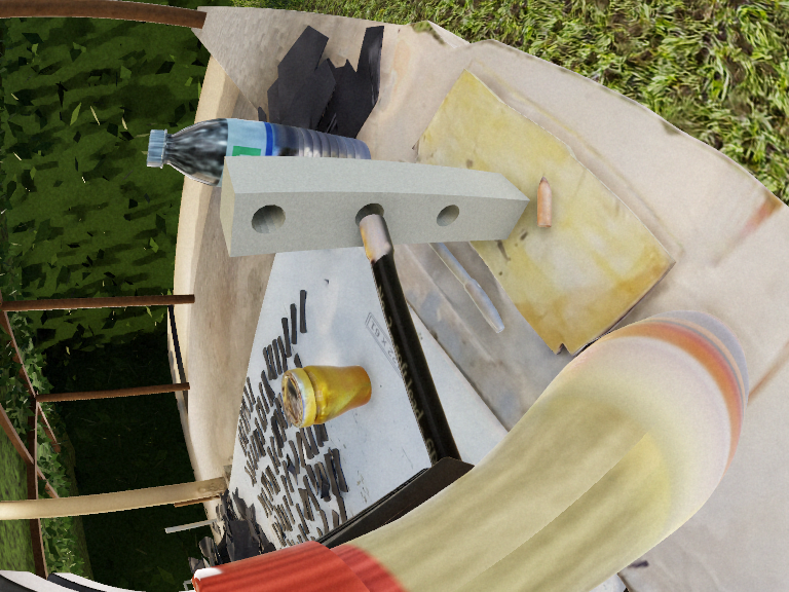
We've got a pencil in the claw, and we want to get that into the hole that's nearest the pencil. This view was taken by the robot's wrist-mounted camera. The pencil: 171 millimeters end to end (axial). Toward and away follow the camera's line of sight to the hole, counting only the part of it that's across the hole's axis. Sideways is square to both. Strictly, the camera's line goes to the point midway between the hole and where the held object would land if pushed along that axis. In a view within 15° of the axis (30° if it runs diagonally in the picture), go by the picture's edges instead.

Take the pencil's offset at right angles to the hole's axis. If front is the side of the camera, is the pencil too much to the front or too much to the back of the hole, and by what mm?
Too much to the back, 1.8 mm.
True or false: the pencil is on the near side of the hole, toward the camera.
False
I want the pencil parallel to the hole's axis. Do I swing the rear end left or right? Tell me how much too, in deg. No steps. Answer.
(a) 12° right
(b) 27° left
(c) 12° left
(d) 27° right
a
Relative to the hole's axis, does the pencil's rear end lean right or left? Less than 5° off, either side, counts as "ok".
left
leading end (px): (371, 222)
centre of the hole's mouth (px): (369, 216)
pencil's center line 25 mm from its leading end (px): (385, 265)
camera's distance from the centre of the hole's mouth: 17.3 cm
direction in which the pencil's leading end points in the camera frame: [-0.25, -0.80, 0.55]
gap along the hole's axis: 2.4 mm
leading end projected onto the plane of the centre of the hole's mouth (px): (369, 219)
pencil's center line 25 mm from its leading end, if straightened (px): (397, 260)
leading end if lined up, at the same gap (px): (371, 219)
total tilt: 12°
